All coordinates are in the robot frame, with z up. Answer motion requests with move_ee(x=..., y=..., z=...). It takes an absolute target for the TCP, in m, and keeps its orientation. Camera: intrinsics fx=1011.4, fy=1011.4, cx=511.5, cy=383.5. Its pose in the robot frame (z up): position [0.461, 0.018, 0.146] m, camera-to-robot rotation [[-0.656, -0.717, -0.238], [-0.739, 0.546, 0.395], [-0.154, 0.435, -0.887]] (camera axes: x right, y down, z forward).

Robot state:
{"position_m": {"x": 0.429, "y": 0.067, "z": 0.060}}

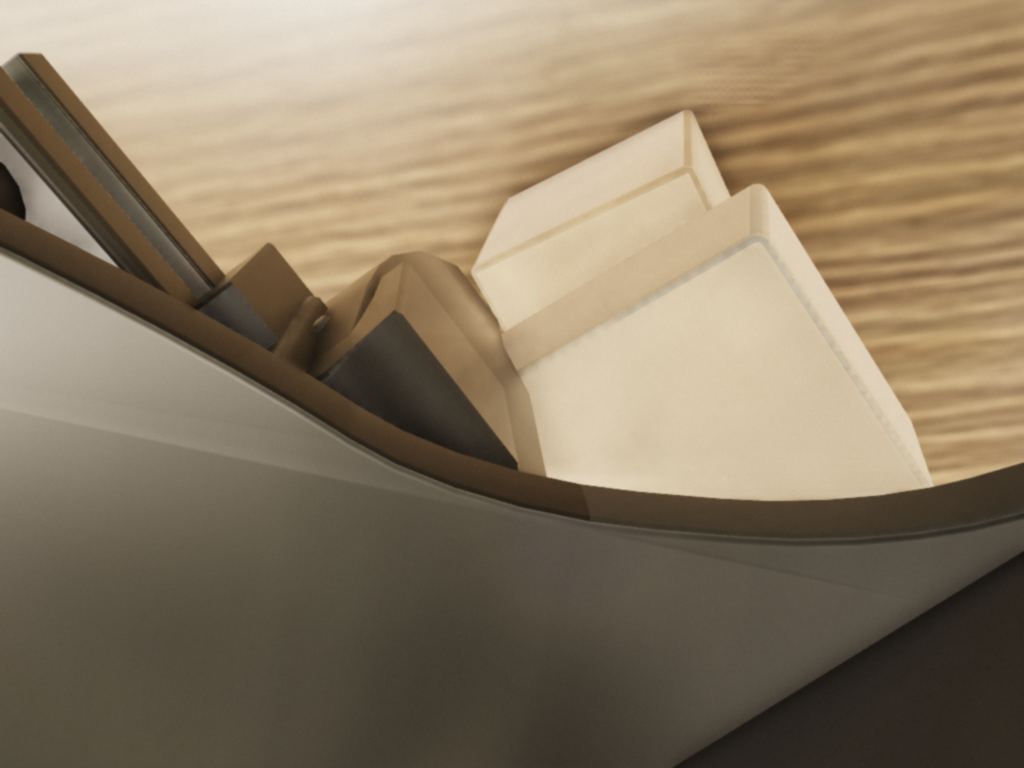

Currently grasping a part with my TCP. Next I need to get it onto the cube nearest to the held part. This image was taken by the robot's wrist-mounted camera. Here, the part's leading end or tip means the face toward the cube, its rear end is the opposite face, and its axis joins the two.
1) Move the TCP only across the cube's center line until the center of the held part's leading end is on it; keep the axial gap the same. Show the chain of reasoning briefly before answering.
Now at {"x": 0.429, "y": 0.067, "z": 0.060}
Move by {"x": 0.000, "y": -0.006, "z": 0.000}
x: 0.429 + 0.000 = 0.429
y: 0.067 - 0.006 = 0.061
z: 0.060 + 0.000 = 0.060
Answer: move_ee(x=0.429, y=0.061, z=0.060)

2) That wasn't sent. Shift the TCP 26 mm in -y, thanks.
move_ee(x=0.429, y=0.041, z=0.060)
